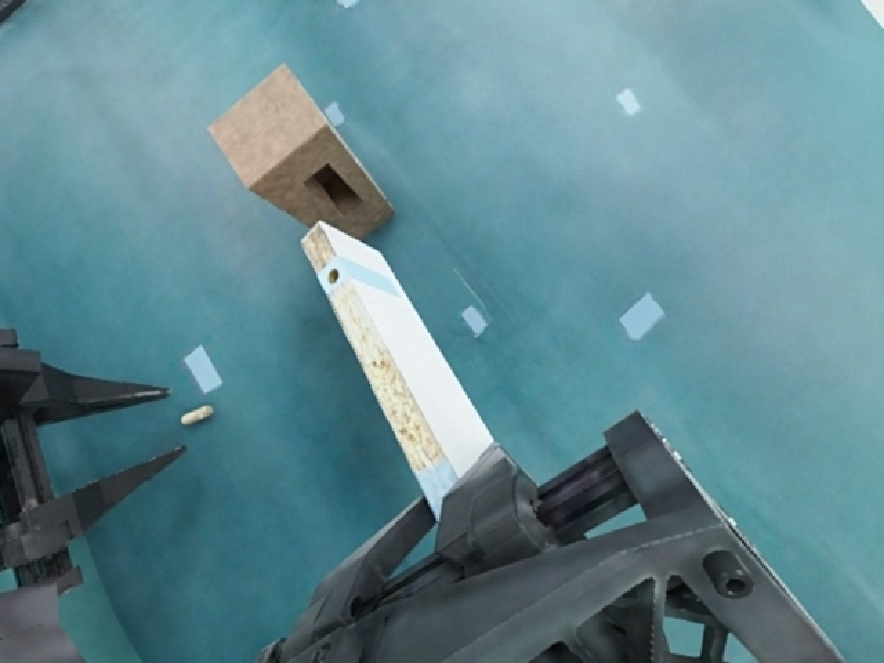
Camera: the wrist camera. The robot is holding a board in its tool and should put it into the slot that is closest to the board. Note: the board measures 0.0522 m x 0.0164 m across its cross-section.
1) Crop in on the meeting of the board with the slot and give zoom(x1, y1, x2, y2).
zoom(110, 30, 520, 440)
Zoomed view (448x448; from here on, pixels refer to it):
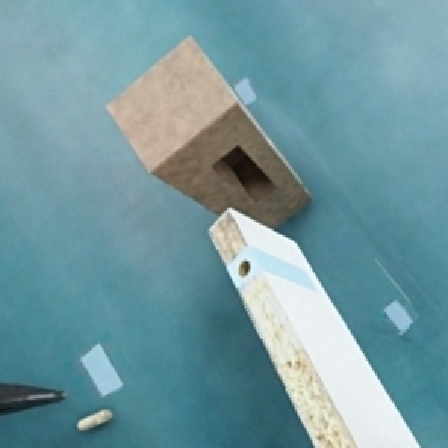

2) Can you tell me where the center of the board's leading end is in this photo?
[255, 237]

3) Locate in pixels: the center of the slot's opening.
[247, 178]

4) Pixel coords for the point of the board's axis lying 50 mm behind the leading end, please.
[293, 305]

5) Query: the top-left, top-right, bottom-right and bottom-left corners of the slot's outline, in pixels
[210, 167], [238, 144], [277, 187], [255, 204]

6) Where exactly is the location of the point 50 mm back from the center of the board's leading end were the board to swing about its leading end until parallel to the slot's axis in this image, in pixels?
[305, 310]

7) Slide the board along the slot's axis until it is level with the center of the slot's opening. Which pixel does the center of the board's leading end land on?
[228, 197]

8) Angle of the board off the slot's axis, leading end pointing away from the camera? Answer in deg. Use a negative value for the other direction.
16

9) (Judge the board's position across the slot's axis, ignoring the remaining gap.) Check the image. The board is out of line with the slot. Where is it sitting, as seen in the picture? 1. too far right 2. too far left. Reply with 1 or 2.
2

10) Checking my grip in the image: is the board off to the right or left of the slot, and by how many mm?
Left, 14.8 mm

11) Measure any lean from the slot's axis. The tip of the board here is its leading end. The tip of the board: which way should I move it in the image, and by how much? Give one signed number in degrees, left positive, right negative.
3°

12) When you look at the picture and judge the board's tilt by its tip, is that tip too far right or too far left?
The tip is too far right.

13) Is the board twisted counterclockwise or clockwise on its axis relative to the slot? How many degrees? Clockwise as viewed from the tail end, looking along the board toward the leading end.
counterclockwise, 12°

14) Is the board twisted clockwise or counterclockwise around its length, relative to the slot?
counterclockwise

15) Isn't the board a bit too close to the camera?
No

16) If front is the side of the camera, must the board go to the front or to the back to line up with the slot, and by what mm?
To the front, 5.8 mm.
